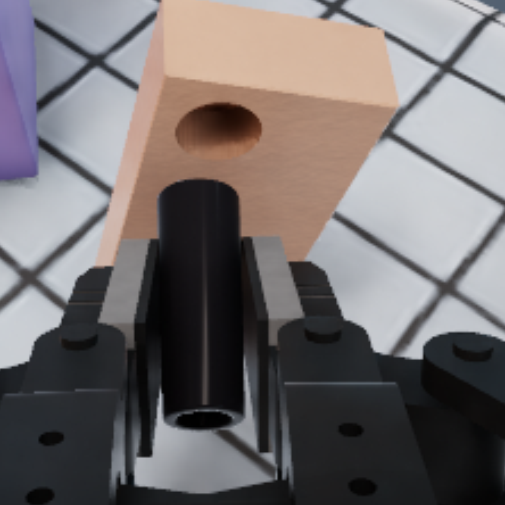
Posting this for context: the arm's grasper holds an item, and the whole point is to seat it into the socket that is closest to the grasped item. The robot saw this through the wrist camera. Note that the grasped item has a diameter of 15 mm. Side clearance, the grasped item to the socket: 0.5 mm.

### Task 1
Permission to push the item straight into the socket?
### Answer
No. Swing the item's back end 5° toward the viewer, pivoting on its leading end. Shift the item 4.5 mm to the right and 4.1 mm toward the viewer. Then slide it straight in.
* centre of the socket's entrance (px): [218, 132]
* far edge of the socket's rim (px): [219, 160]
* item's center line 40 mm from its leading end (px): [203, 412]
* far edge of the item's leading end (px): [200, 220]
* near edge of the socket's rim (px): [217, 102]
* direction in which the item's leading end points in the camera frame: [-0.03, -0.88, 0.47]
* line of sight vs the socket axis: 49°
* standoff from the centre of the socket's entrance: 12.0 mm
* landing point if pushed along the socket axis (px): [195, 148]
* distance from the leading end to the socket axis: 6.1 mm
